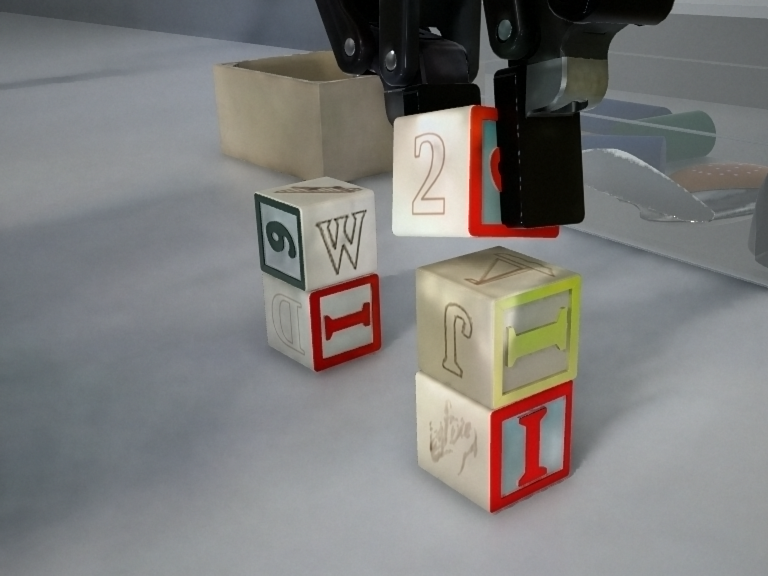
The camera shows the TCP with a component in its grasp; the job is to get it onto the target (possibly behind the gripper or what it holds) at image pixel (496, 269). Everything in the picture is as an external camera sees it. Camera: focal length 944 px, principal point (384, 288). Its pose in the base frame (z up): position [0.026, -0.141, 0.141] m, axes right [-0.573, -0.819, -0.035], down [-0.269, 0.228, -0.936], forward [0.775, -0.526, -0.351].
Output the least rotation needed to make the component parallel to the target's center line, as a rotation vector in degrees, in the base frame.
[-12, -13, 0]

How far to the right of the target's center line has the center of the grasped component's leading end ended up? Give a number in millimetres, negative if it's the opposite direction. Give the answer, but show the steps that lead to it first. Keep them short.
Leading end at (474, 237), target at (496, 269)
Gap along the axis ≈ 9.4 mm
Pushed straight on, it lands at (474, 272)
Its miss has a component of 22.6 px left
Scale that way ≈ 3.94 px/mm
Offset = 22.6 / 3.94 = 5.7 mm
Answer: -5.7

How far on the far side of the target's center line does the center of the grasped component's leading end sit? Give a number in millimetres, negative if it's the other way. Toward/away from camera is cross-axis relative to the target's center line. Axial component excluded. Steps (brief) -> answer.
Leading end at (474, 237), target at (496, 269)
Gap along the axis ≈ 9.4 mm
Pushed straight on, it lands at (474, 272)
Its miss has a component of 2.6 px to the near side
Scale that way ≈ 1.32 px/mm
Offset = 2.6 / 1.32 = 2.0 mm
Answer: -2.0

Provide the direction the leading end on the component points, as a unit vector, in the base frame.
[-0.22, 0.21, -0.95]

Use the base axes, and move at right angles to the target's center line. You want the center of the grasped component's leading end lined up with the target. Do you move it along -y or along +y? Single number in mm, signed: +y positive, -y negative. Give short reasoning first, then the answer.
Move right ≈ 5.7 mm, along [-0.65, -0.76, 0.00]
Move to the far side ≈ 2.0 mm, along [0.76, -0.65, 0.00]
y: 5.7 × -0.76 + 2.0 × -0.65 = -5.6 mm
Answer: -5.6

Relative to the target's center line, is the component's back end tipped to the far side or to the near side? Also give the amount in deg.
18° to the far side

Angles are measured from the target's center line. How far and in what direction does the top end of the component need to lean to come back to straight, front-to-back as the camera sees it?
18° toward the camera

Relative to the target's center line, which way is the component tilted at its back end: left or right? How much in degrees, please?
1° right

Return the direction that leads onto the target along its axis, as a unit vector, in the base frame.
[0.00, 0.00, -1.00]
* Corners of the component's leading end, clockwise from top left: (390, 236), (468, 236), (560, 238), (479, 237)
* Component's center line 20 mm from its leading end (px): (475, 157)
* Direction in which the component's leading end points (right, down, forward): [-0.02, 1.00, 0.05]
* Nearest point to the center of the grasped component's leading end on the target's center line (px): (497, 234)
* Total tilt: 18°
